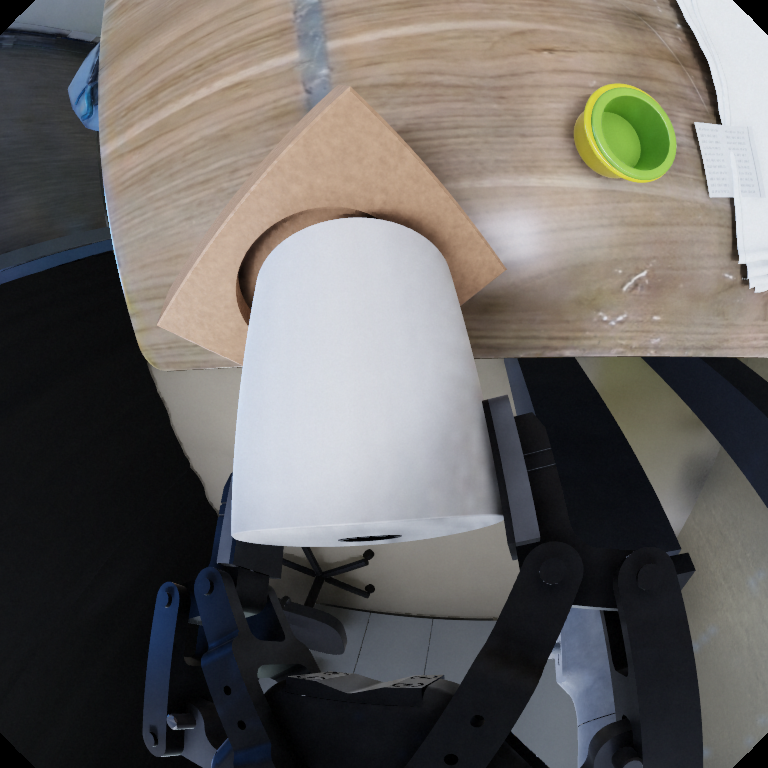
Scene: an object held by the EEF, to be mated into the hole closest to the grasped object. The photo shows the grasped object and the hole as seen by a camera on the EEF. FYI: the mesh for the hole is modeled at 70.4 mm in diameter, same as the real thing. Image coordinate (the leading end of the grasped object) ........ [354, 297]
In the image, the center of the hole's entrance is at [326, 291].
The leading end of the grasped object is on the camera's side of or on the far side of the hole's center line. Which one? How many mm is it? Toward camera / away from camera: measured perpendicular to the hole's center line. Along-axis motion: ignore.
Camera's side, 3.5 mm

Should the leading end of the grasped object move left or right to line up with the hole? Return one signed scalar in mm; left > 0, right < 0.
9.4

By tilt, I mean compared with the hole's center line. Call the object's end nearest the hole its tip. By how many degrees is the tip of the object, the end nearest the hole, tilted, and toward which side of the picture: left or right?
11° to the right

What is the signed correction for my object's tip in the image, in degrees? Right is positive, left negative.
-11°

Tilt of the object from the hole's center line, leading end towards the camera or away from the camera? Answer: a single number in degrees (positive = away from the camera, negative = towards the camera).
-10
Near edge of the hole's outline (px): [302, 210]
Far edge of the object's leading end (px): [369, 350]
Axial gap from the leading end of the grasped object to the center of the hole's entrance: 13.5 mm
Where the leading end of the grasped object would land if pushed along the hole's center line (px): [347, 277]
